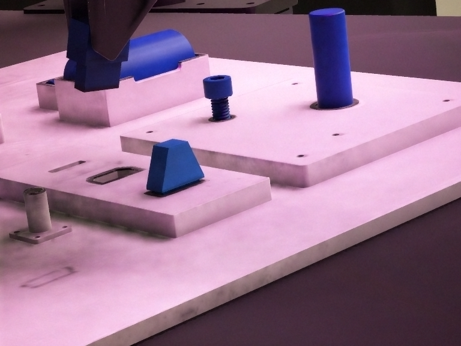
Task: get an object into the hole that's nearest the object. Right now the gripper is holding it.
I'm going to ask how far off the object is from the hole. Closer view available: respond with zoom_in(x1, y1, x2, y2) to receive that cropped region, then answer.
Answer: zoom_in(10, 20, 230, 240)
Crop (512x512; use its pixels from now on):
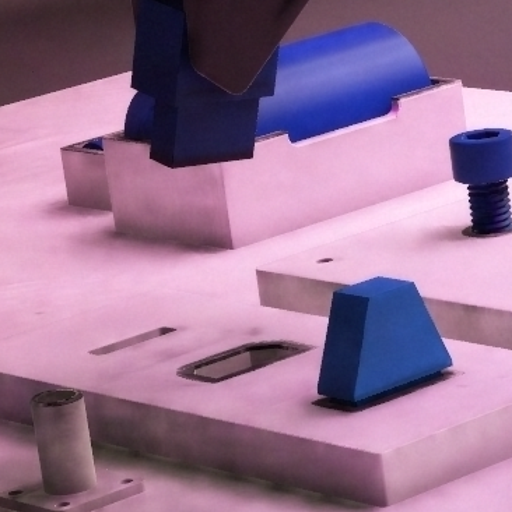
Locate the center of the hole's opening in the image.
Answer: [240, 359]
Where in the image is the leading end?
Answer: [195, 155]
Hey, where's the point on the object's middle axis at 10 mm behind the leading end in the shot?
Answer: [202, 97]
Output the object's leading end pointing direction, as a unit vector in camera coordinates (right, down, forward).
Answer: [-0.13, 0.94, 0.32]
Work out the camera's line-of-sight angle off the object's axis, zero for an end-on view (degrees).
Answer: 74 deg
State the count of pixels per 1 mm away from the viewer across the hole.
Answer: 1.6
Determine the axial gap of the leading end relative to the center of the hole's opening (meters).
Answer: 0.0354 m
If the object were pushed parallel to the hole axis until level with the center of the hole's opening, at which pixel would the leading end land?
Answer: [225, 360]
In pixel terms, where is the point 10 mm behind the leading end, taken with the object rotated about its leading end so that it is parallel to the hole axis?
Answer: [187, 96]
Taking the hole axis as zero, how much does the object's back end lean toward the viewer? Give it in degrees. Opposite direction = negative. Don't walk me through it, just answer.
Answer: 5
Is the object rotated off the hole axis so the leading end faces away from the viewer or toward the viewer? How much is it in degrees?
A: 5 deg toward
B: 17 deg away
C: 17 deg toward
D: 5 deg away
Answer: D
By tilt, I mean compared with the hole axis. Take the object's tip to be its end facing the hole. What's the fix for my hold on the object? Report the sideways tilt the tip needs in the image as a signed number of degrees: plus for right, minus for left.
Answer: 13°
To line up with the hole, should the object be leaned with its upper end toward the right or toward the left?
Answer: Its upper end should be leaned toward the left.
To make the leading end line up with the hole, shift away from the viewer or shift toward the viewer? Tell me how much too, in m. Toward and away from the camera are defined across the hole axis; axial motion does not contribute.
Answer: toward, 0.0009 m
